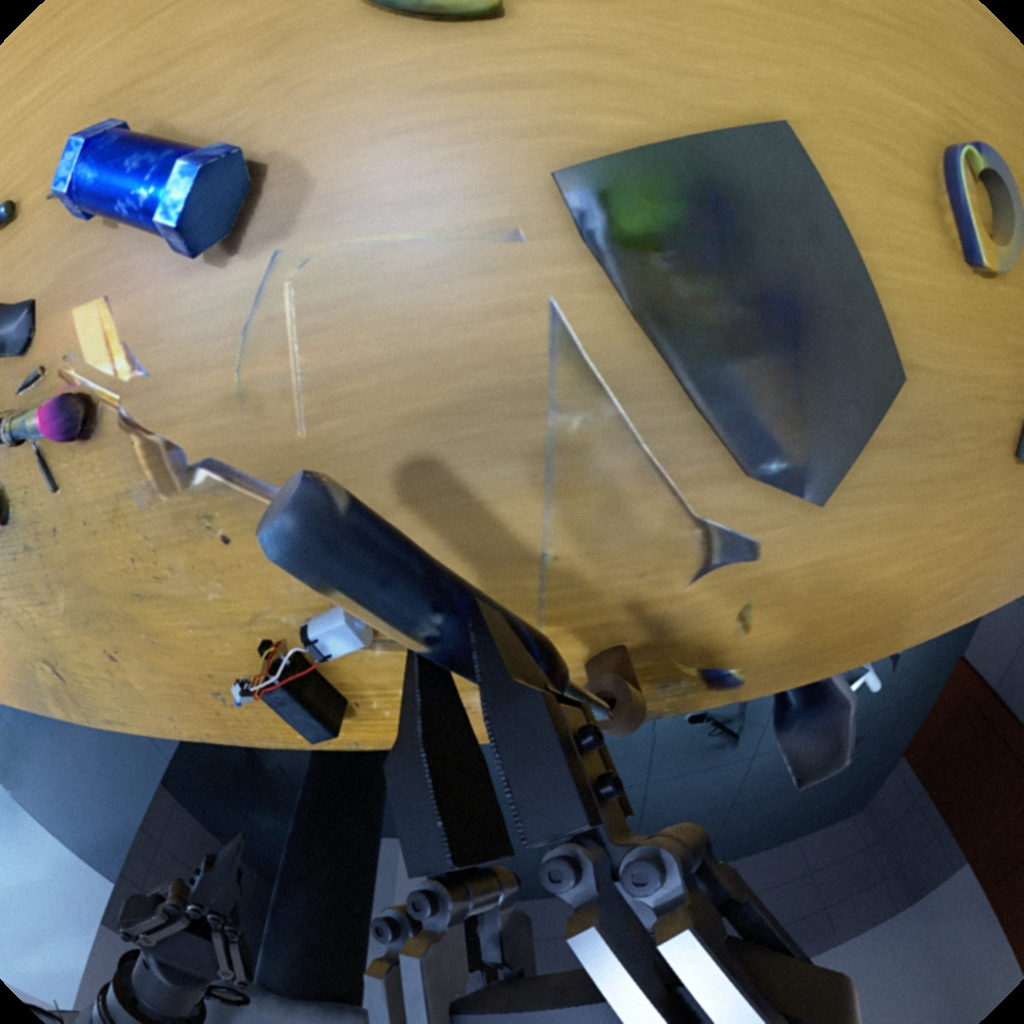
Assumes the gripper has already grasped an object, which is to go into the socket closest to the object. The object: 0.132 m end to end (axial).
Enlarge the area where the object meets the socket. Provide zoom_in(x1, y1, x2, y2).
zoom_in(530, 680, 640, 790)
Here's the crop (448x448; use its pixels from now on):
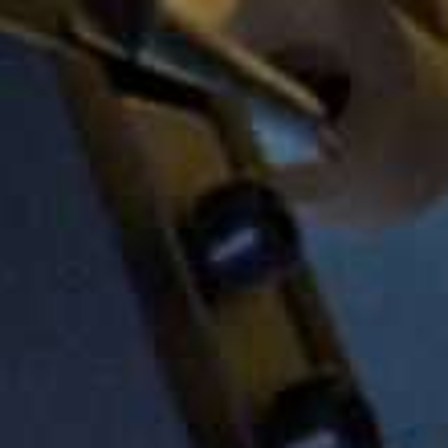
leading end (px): (337, 154)
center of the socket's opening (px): (300, 87)
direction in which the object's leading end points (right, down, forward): [0.62, 0.57, 0.54]
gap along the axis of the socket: 2.4 mm
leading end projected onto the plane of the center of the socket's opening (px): (346, 159)
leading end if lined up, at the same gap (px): (291, 82)
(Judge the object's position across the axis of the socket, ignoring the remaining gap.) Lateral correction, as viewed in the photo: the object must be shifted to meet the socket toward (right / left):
Left
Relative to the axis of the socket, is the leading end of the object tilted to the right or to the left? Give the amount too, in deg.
right, 9 degrees
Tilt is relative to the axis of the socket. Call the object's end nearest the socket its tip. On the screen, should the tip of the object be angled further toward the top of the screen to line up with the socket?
Yes
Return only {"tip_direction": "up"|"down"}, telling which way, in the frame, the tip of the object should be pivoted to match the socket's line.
{"tip_direction": "up"}
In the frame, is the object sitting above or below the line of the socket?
Below
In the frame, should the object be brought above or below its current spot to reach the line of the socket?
Above
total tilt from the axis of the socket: 12 degrees
